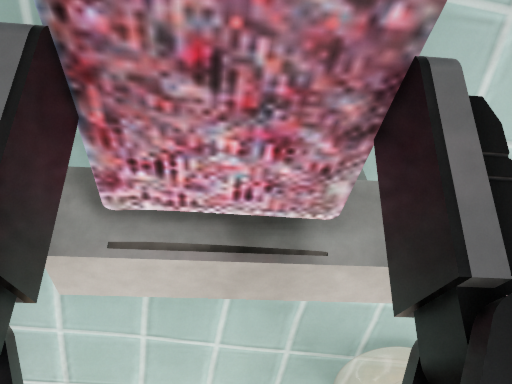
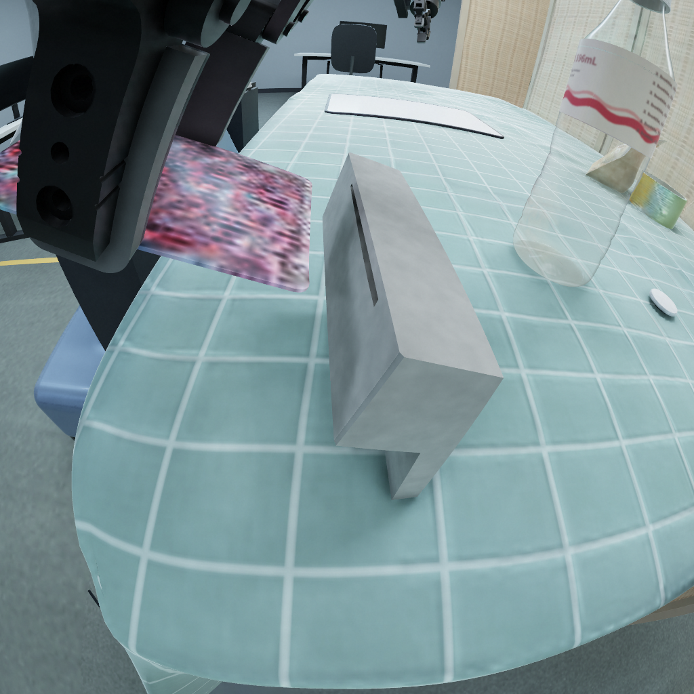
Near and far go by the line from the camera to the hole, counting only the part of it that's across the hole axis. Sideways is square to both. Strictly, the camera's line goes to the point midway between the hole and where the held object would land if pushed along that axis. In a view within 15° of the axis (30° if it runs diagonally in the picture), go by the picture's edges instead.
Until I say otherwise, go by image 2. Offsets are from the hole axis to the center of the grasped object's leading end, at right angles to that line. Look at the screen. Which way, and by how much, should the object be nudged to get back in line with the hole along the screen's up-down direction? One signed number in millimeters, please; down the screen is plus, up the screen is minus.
-2 mm
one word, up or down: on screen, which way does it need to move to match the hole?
up
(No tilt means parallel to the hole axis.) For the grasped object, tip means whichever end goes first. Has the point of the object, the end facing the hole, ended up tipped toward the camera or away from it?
Away from it
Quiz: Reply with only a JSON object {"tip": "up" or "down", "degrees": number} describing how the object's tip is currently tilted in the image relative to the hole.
{"tip": "down", "degrees": 5}
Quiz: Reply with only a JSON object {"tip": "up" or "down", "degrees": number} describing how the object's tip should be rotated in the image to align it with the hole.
{"tip": "up", "degrees": 5}
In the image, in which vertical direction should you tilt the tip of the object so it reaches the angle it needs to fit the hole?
Up
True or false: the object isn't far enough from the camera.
False
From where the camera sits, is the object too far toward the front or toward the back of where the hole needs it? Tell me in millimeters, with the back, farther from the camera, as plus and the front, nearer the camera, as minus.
+2 mm
